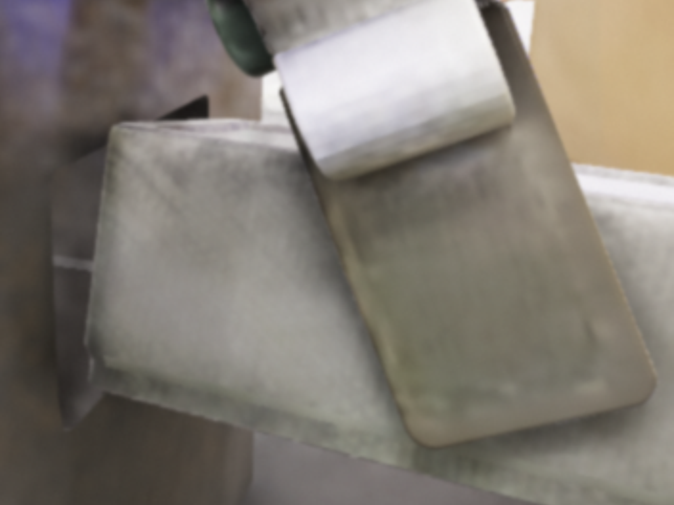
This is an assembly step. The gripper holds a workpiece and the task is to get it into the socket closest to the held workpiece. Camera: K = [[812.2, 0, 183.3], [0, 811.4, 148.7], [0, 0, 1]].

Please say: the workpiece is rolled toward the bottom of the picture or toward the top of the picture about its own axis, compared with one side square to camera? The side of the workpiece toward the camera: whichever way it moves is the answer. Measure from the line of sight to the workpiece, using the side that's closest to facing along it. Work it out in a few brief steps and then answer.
Across its leading end, its midline runs from [150, 331] to [176, 117]
Square to the camera, that would run from [142, 335] to [183, 119]
So it's rolled about 11° toward the bottom of the picture
Final answer: Down
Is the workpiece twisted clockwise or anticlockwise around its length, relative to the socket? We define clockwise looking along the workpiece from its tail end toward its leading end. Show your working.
Across its leading end, its midline runs from [150, 331] to [176, 117]
Matched to the socket, that would run from [158, 325] to [169, 118]
So it's rolled about 11° clockwise
Final answer: Clockwise
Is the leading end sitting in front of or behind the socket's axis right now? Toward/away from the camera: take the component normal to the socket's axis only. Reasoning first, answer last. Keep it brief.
Leading end at [163, 225], socket at [147, 238]
Gap along the axis ≈ 1.4 mm
Pushed straight in, it lands at [154, 224]
Its miss has a component of 5.3 px away from the viewer
Scale that way ≈ 2.65 px/mm
Offset = 5.3 / 2.65 = 2.0 mm
Final answer: Behind
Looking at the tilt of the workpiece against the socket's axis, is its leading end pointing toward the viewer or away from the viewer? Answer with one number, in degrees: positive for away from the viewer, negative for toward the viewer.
-1
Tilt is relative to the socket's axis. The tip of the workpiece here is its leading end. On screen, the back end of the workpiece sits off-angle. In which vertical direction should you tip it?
Up
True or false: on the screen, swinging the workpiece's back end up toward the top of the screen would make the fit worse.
False
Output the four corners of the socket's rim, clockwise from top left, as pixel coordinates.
[49, 168], [208, 93], [207, 281], [59, 443]
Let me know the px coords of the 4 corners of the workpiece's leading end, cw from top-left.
[102, 116], [226, 117], [203, 297], [71, 382]
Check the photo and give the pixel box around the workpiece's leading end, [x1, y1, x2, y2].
[71, 116, 226, 382]
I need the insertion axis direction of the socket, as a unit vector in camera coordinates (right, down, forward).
[-0.93, -0.09, 0.35]
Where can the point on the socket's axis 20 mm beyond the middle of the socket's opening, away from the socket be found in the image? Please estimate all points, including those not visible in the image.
[286, 256]
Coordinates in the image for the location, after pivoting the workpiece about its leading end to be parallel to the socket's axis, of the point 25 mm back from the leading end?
[338, 248]
